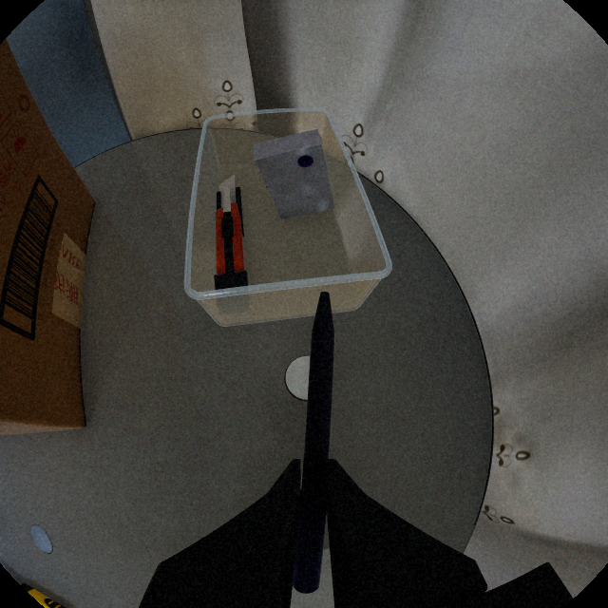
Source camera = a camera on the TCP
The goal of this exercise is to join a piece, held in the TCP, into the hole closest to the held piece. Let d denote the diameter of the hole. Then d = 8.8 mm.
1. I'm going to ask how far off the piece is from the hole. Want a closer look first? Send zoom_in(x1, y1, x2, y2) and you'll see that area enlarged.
zoom_in(190, 80, 460, 350)
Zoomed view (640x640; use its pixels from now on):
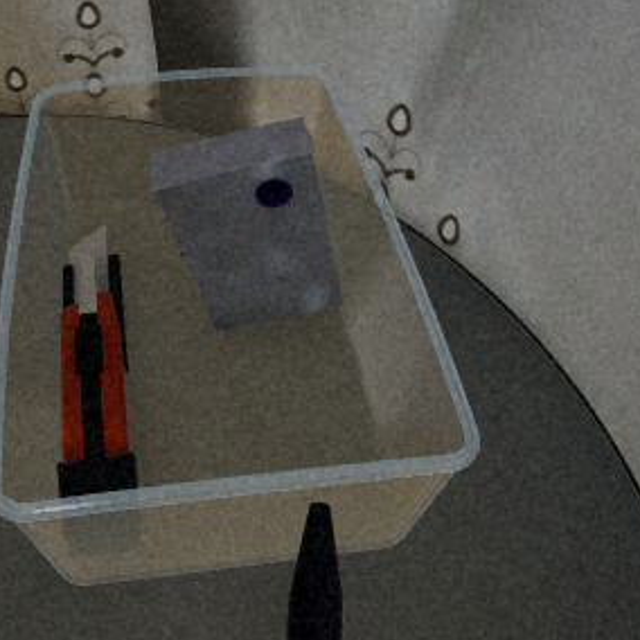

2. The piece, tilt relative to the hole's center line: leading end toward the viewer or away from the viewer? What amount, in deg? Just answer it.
0°

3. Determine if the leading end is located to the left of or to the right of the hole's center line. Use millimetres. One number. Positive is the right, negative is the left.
-0.2

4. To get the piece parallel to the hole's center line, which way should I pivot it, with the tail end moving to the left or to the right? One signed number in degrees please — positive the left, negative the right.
-9

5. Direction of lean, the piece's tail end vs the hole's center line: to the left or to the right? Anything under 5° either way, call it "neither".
Left

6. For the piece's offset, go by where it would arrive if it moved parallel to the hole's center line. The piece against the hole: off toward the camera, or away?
toward the camera

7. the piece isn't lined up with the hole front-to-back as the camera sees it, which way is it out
forward, toward the camera

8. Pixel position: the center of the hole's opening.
(273, 193)

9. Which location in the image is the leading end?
(319, 501)

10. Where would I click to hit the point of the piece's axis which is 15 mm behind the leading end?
(316, 578)

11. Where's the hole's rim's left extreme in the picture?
(257, 196)

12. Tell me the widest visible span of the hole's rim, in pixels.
33

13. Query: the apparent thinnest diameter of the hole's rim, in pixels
25

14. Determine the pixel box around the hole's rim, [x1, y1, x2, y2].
[257, 180, 290, 205]

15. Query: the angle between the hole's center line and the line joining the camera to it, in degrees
38

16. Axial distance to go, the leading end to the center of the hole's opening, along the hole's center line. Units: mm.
92.8 mm

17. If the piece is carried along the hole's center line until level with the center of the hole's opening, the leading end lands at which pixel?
(272, 189)

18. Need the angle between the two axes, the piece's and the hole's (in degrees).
9
